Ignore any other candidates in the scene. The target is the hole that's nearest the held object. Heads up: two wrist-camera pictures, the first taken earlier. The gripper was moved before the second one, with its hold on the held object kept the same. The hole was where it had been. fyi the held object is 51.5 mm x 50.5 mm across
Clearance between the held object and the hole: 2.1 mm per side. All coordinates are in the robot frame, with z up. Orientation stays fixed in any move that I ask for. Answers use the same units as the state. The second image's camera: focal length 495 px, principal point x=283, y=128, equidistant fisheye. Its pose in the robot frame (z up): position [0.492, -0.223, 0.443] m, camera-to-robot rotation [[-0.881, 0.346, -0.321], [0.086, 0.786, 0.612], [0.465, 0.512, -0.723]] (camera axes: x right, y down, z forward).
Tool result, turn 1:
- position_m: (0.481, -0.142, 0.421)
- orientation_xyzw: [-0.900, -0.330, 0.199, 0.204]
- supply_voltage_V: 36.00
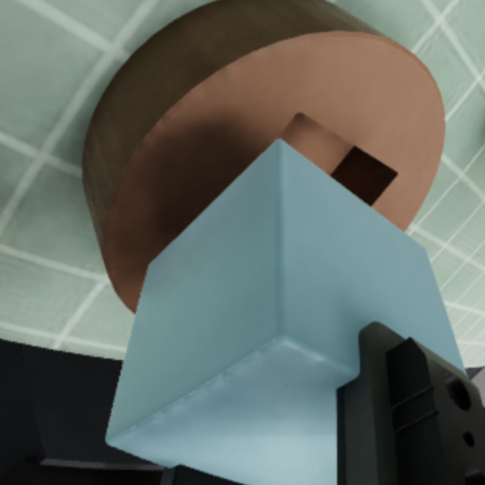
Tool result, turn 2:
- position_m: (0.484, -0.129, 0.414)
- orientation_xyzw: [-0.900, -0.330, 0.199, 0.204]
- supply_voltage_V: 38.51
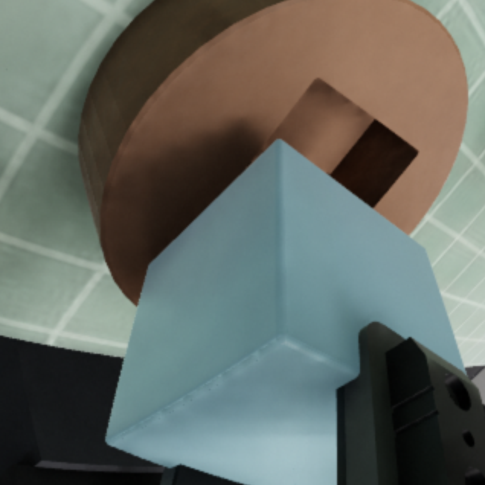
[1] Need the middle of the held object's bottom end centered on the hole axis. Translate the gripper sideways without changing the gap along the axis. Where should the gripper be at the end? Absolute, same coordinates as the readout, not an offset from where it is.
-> (0.466, -0.128, 0.414)
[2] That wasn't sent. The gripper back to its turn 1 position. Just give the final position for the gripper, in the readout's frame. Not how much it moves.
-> (0.481, -0.142, 0.421)
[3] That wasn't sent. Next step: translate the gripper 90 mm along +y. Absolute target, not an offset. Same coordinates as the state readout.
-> (0.484, -0.039, 0.414)
